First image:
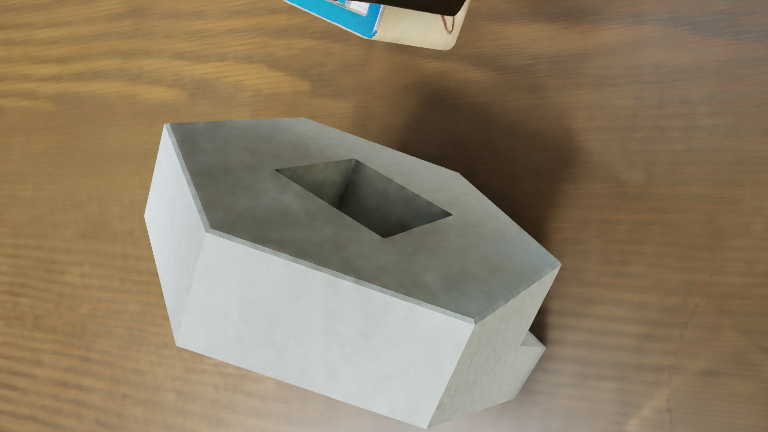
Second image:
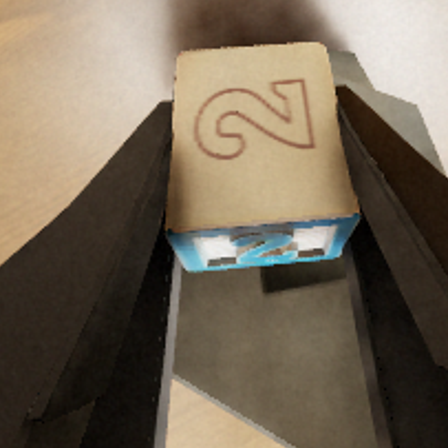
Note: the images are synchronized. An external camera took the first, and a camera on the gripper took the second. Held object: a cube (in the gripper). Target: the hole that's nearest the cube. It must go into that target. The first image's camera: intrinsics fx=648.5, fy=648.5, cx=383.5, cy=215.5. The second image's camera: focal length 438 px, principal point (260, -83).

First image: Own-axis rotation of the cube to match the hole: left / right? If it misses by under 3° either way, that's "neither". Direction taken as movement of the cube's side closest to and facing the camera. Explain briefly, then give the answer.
Across its leading end, its midline runs from (316, 4) to (414, 48)
Matched to the hole, that would run from (313, 3) to (417, 48)
So it's rolled about 4° left
Answer: Right
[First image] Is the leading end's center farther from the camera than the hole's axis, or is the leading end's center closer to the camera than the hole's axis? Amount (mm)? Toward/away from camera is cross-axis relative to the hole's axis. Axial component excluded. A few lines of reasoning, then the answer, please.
The first image: leading end at (363, 25), hole at (367, 193)
The second image: leading end at (258, 179), hole at (310, 210)
Let g be the gap along the axis, d the offset away from the first image's camera, and s the offset to the right in the first image
s ≈ -13.0 mm
In the first image it looks 34.2 mm out along the axis: 0.94 g + 0.35 d + 0.02 s = 34.2
In the second image it looks -12.3 mm across the axis (right is positive): -0.89 d + 0.45 s = -12.3
Solving: g = 34.0 mm, d = 7.2 mm
Answer: Farther, 7.2 mm
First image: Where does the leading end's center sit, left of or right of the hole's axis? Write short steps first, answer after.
Leading end at (363, 25), hole at (367, 193)
Gap along the axis ≈ 34.1 mm
Pushed straight in, it lands at (317, 165)
Its miss has a component of 55.9 px left
Scale that way ≈ 4.29 px/mm
Offset = 55.9 / 4.29 = 13.0 mm
Answer: Left
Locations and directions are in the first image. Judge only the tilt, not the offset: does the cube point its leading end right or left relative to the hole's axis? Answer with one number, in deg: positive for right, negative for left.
1
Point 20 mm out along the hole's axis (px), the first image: (396, 112)
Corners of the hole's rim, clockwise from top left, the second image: (247, 159), (348, 143), (384, 271), (262, 294)
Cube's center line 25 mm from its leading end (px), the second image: (257, 133)
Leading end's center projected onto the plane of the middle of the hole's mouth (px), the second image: (257, 223)
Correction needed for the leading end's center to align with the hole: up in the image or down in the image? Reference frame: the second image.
Up
